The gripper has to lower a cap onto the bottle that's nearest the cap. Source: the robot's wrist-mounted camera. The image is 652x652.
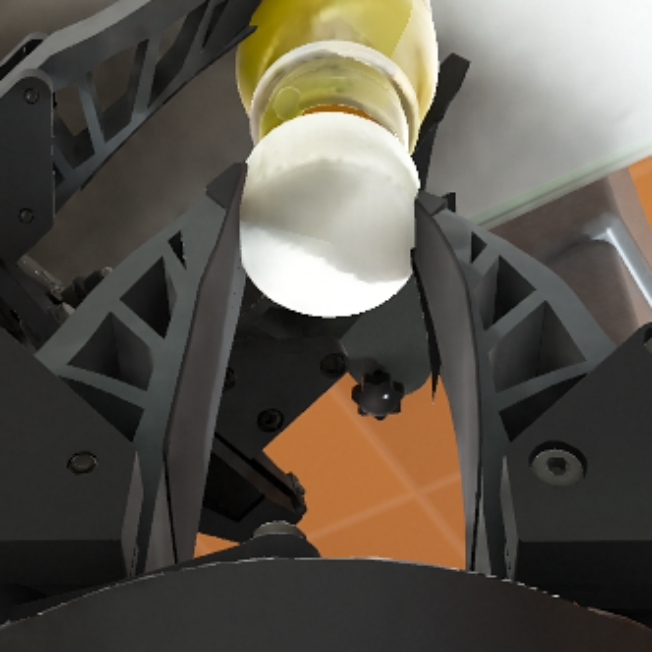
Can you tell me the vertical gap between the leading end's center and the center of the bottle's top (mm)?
6.9 mm

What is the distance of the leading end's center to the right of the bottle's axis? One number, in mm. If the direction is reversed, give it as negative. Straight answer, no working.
0.5

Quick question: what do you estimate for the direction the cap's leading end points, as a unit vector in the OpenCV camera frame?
[0.00, -0.50, 0.86]

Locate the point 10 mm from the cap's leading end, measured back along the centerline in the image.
[329, 221]

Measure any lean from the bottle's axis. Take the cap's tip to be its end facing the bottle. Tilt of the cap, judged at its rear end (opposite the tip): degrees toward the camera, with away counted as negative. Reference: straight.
3.0°

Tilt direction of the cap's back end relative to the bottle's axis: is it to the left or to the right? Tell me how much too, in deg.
Right, 1.0 deg

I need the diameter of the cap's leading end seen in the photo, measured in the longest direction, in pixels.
179 px

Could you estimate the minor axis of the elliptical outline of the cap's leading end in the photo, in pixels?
156 px

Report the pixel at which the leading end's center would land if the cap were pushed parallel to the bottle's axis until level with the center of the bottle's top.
[331, 172]

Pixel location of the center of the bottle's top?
[329, 158]

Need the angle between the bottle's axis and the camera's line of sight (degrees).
29.9 deg

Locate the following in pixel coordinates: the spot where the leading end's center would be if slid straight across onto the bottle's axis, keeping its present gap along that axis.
[328, 177]

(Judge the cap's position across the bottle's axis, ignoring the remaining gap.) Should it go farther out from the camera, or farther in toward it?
Farther in toward the camera, 3.0 mm.
